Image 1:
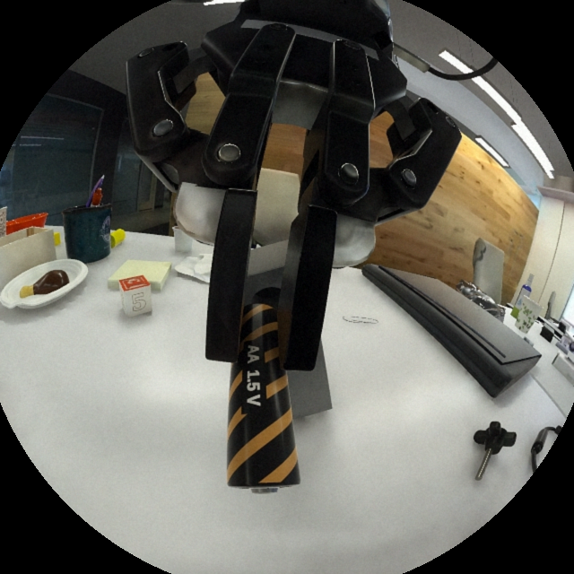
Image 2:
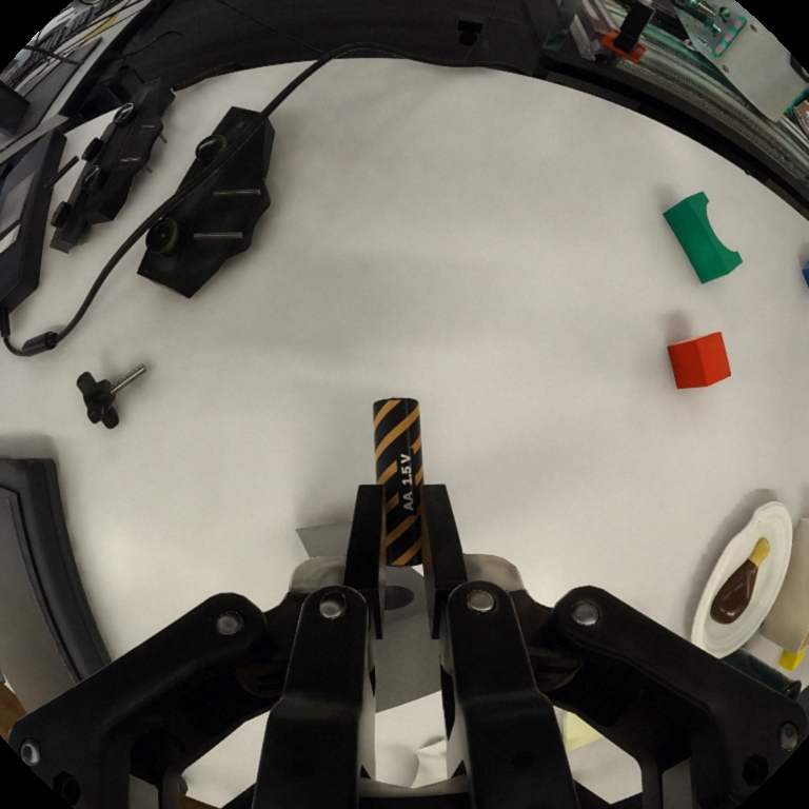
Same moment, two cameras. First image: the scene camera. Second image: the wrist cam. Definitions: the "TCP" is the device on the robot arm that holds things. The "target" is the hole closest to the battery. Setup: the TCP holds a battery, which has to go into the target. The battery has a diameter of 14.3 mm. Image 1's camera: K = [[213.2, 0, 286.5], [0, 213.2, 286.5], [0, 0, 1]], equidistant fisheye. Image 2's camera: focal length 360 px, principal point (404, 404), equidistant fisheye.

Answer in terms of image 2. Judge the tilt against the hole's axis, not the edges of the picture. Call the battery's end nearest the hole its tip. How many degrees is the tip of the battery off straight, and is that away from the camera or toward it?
11°, toward the camera
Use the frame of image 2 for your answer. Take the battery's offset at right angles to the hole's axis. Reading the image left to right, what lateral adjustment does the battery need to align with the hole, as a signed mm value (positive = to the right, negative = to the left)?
-5.7 mm
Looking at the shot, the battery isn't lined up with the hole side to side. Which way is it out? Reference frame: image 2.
Right
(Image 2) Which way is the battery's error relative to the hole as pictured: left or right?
Right
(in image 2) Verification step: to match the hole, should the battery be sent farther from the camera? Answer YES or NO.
YES
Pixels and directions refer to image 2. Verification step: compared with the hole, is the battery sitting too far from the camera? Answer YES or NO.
NO
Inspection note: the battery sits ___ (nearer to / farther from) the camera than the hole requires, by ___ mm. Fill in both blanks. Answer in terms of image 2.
Nearer to, 2.5 mm
